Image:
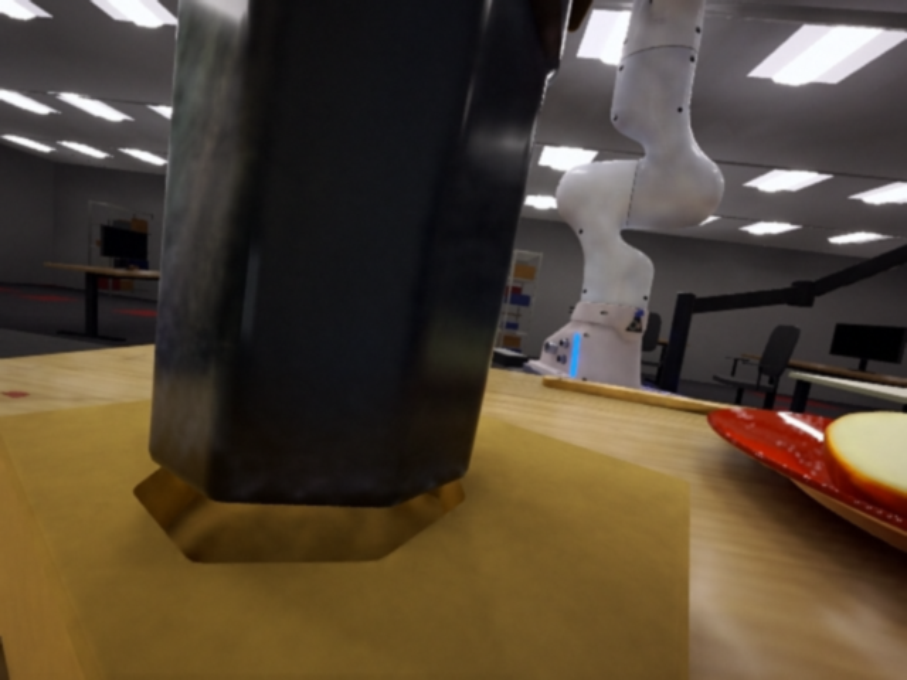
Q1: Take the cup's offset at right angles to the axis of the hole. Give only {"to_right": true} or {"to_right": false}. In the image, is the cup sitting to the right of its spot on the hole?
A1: {"to_right": true}
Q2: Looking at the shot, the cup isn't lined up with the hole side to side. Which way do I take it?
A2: Left
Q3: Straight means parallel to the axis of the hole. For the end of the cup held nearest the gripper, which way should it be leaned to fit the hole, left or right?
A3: left
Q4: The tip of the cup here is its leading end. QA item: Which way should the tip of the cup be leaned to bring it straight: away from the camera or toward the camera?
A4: The tip should be leaned 8° away from the camera.
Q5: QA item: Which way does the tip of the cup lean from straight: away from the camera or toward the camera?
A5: The tip leans 8° toward the camera.
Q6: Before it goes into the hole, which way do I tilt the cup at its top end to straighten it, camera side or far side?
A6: Camera side
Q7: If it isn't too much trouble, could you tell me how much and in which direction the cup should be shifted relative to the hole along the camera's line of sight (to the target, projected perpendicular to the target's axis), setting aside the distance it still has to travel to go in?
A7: 4.0 mm away from the camera
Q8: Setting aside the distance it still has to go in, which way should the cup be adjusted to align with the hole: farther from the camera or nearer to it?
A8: Farther
